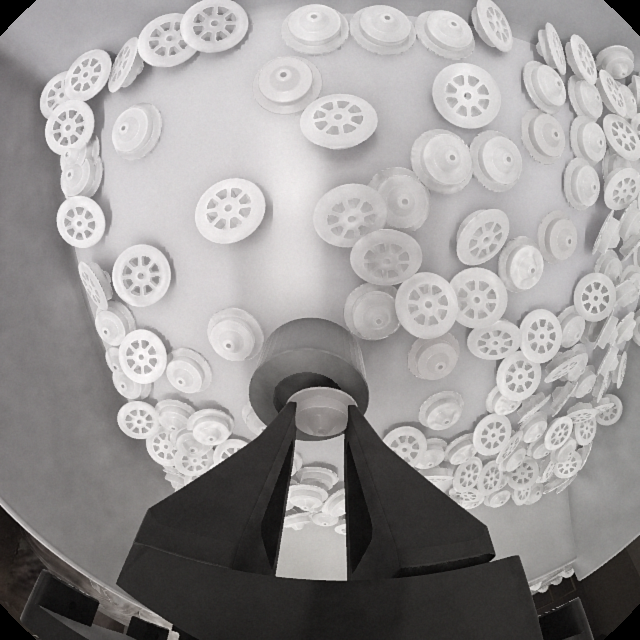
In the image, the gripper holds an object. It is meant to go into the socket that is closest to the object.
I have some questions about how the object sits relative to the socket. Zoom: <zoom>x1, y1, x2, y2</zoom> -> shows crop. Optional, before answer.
<zoom>240, 340, 400, 500</zoom>
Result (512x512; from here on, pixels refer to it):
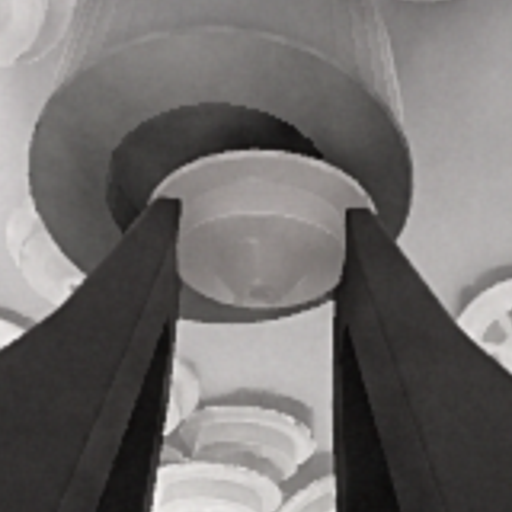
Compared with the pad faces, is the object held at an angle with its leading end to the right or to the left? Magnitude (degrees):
left, 1°
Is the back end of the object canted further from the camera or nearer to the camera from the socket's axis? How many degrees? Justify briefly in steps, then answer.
Leading end at (261, 216)
10 mm back along its center line: (259, 283)
If it were straight, that would be at (260, 272)
The difference has a component of 12.6 px further from the camera
At about 5.9 px/mm, that's 12.6 / 5.9 = 2.1 mm
Its back end leans asin(2.1 / 10) = 12° that way, so its leading end points nearer to the camera
Final answer: further, 12°
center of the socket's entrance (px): (218, 197)
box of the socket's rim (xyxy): [104, 103, 333, 277]
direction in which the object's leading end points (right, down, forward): [0.04, -0.60, 0.80]
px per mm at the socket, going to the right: 7.8
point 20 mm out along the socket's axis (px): (208, 310)
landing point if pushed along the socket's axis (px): (262, 197)
